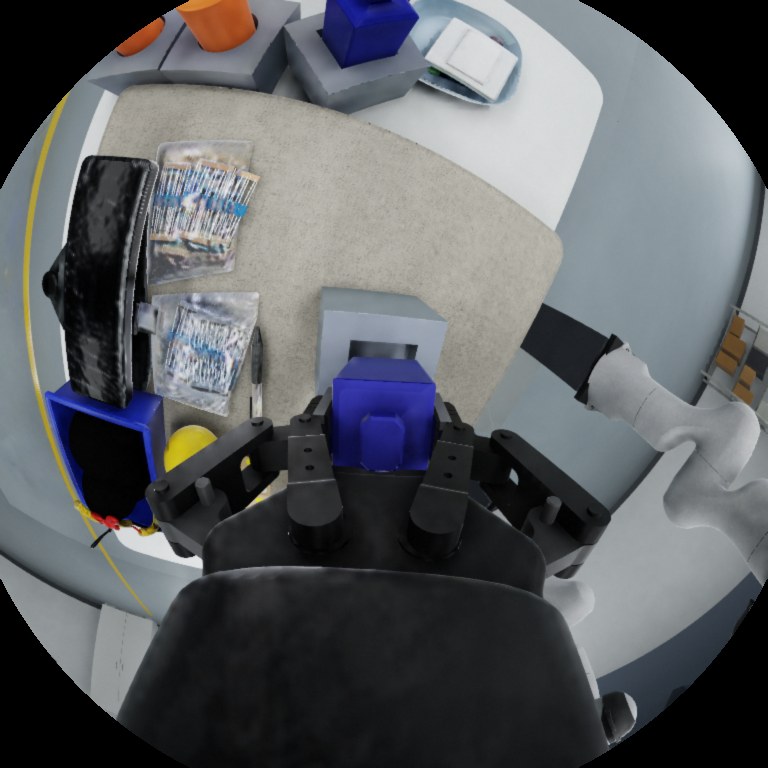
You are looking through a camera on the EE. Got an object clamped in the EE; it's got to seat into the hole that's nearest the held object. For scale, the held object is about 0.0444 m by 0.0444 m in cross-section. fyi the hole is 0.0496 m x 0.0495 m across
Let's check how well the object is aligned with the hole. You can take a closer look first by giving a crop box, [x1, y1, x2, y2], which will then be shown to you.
[280, 280, 560, 560]
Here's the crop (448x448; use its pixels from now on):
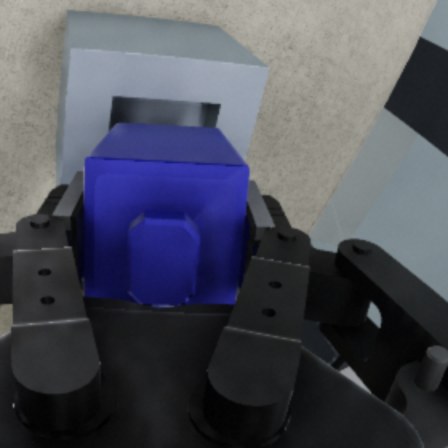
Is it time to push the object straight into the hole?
Not yet. Swing the object's back end 5° to the right and 23° away from the viewer, pivoting on its leading end. Twist it 4° clockwise, as seen from its back end. Shift the object 2.3 mm to the right and 3.3 mm toward the viewer. Then push it straight in.
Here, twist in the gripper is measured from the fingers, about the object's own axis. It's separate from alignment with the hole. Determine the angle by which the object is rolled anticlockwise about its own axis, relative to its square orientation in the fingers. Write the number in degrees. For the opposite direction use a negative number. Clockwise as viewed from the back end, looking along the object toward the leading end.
0
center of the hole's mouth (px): (159, 149)
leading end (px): (165, 175)
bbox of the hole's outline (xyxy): [100, 95, 221, 194]
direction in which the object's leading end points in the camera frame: [0.01, -0.21, 0.98]
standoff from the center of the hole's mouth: 16.8 mm
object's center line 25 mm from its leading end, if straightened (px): (179, 209)
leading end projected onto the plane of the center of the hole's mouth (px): (157, 156)
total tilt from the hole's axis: 23°
